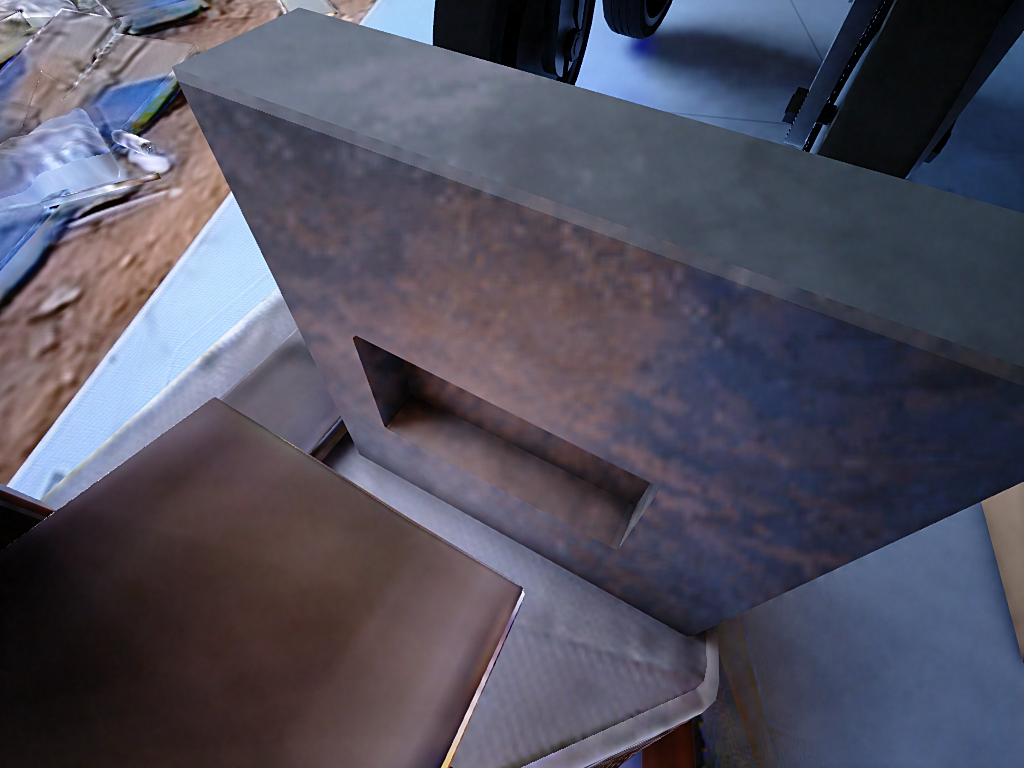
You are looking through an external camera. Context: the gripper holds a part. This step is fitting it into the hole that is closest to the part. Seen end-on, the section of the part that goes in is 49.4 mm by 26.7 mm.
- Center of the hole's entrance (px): (493, 449)
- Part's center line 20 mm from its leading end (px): (259, 655)
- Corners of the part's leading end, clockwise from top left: (212, 390), (532, 572), (496, 636), (251, 489)
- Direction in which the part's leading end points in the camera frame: [0.43, -0.61, 0.66]
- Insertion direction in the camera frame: [0.48, -0.71, 0.51]
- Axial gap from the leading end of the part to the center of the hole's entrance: 22.9 mm
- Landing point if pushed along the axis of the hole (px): (450, 406)

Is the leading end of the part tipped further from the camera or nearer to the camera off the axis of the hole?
Further

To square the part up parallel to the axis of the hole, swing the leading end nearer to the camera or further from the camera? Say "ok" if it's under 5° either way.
Nearer

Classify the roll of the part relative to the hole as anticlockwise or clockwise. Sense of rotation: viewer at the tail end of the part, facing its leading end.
Clockwise

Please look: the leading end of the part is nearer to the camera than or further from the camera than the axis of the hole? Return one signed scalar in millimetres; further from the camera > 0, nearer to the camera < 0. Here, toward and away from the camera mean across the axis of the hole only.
-4.6

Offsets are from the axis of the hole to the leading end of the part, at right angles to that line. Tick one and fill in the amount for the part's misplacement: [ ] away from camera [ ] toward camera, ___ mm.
Toward camera, 4.6 mm
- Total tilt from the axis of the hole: 10.7°
